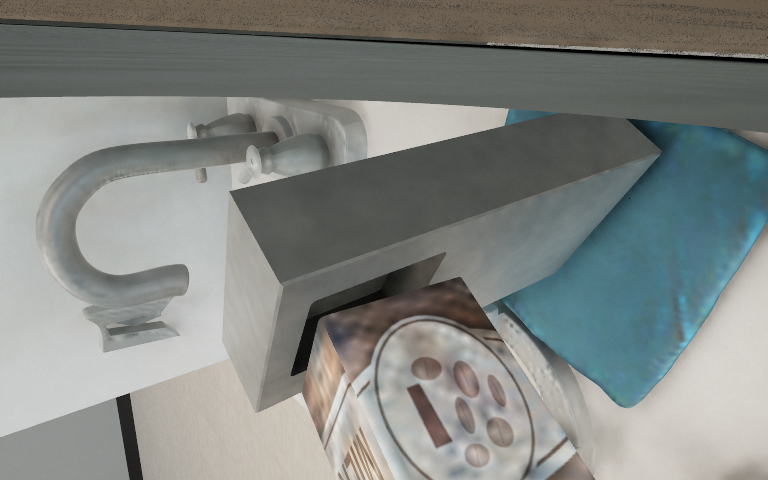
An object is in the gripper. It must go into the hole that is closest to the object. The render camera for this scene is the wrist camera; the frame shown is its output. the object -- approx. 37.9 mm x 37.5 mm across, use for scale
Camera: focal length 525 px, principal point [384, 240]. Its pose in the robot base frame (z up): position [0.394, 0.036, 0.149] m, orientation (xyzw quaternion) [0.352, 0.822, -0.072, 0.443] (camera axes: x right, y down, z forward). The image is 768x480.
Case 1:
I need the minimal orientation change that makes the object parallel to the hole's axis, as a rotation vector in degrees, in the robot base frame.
[-7, 0, -2]

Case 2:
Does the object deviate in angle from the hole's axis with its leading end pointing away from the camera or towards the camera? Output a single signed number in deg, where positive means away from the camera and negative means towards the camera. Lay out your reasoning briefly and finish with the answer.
If it were straight, the object would be seen about 73° from end-on
It's seen about 67° from end-on
Its tail end leans 73 - 67 = 6° towards the camera, so its leading end points away from the camera
=> +6

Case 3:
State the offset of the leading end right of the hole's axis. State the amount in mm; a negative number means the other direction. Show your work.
Leading end at [378, 337], hole at [366, 316]
Gap along the axis ≈ 6.5 mm
Pushed straight in, it lands at [365, 317]
Its miss has a component of 0.5 px left
Scale that way ≈ 3.91 px/mm
Offset = 0.5 / 3.91 = 0.1 mm
=> -0.1

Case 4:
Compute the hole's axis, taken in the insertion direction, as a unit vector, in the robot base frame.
[0.00, -1.00, 0.00]

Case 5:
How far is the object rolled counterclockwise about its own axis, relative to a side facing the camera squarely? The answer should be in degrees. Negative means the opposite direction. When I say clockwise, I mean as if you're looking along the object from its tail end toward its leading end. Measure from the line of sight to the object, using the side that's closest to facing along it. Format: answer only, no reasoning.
-25

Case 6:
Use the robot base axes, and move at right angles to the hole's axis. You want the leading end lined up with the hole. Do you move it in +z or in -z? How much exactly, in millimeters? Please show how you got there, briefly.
Move right ≈ 0.1 mm, along [-0.57, 0.00, -0.82]
Move away from the camera ≈ -0.3 mm, along [0.82, 0.00, -0.57]
z: 0.1 × -0.82 + -0.3 × -0.57 = 0.1 mm
=> +z, 0.1 mm

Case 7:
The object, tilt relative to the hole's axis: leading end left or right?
Right

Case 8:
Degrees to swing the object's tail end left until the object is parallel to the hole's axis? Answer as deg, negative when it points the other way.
-4

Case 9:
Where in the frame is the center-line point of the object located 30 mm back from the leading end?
[436, 450]

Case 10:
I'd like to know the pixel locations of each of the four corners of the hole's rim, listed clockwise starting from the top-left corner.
[311, 302], [448, 250], [404, 326], [289, 377]

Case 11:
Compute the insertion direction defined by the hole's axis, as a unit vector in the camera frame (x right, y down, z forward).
[-0.51, -0.74, 0.43]

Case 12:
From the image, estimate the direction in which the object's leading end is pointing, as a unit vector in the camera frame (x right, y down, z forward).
[-0.43, -0.73, 0.52]

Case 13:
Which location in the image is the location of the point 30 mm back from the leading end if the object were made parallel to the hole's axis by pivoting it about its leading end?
[446, 446]
